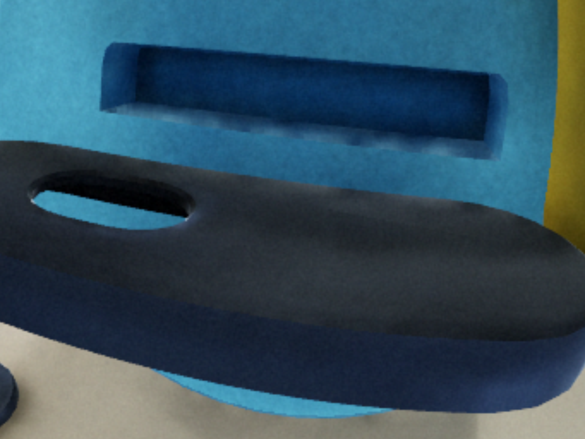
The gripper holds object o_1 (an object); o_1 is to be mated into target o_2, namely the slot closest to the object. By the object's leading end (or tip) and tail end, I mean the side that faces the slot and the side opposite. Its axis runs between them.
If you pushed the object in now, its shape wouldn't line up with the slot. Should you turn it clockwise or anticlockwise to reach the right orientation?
Turn it anticlockwise.

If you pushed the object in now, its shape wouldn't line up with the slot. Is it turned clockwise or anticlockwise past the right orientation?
It's turned clockwise past it.

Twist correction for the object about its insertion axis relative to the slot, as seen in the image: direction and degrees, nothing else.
counterclockwise 2°

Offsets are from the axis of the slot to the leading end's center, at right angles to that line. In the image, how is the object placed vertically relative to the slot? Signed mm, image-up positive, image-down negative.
-4 mm

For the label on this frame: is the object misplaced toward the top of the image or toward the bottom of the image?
Bottom

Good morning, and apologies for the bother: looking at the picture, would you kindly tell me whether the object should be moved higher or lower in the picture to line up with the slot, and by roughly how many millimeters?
Higher, by 4 mm

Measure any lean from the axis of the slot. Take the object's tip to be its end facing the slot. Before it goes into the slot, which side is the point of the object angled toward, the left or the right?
It's angled toward the left.

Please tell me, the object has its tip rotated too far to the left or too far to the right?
Too far to the left.

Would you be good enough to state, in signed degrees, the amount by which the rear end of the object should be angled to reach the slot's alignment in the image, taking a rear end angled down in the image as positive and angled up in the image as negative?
-3°

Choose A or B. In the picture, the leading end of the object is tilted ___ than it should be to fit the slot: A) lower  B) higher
B

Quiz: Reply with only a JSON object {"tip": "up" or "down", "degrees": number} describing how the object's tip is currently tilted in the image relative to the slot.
{"tip": "up", "degrees": 3}

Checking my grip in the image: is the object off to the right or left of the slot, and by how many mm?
Right, 1 mm

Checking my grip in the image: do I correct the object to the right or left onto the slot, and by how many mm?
Left, 1 mm

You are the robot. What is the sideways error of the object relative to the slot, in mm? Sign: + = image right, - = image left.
+1 mm
